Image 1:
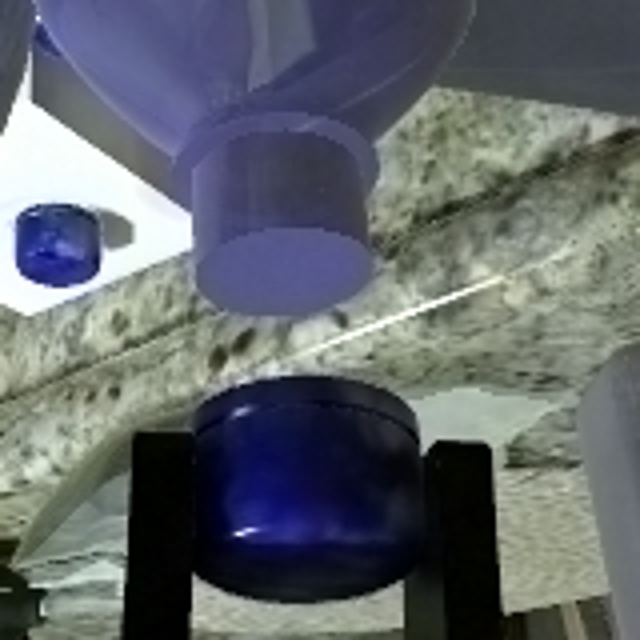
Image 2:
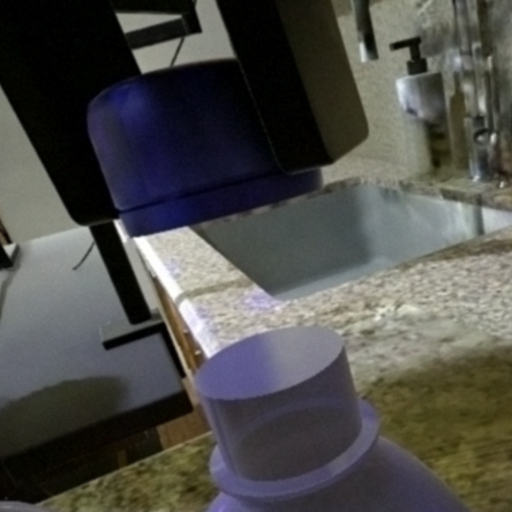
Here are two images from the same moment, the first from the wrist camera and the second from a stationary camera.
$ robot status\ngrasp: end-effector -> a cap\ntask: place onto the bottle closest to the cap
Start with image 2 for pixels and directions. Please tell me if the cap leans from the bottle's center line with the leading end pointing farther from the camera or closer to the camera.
Closer

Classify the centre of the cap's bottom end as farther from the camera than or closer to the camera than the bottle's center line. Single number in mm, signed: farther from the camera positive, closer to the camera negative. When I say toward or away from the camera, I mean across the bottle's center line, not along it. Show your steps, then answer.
Image 2: leading end at x=230, y=211, bottle at x=269, y=358
Image 1: leading end at x=302, y=433, bottle at x=284, y=276
Let g be the gap along the axis, d the offset away from image 2's camera, and s the offset to the right in image 2
s ≈ 1.3 mm
In image 2 it looks 23.8 mm out along the axis: 0.92 g + 0.4 d = 23.8
In image 1 it looks 20.8 mm out along the axis: 0.87 g - 0.45 d - 0.19 s = 20.8
Solving: g = 25.1 mm, d = 1.8 mm
Answer: 1.8

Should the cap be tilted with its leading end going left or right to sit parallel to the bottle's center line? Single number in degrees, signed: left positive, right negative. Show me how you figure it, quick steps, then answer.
Leading end at x=230, y=211
10 mm back along its center line: x=208, y=145
If it were straight, that would be at x=209, y=145
The difference has a component of 1.1 px left
At about 6.85 px/mm, that's 1.1 / 6.85 = 0.2 mm
Its back end leans asin(0.2 / 10) = 1° that way, so its leading end points right
Answer: 1

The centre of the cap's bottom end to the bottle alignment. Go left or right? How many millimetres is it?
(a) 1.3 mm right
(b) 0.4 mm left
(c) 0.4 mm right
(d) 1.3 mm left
d
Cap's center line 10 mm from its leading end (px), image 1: x=304, y=503
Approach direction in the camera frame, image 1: [-0.10, -0.90, 0.42]
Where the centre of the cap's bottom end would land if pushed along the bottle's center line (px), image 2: x=274, y=351
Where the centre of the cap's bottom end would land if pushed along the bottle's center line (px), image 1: x=286, y=267
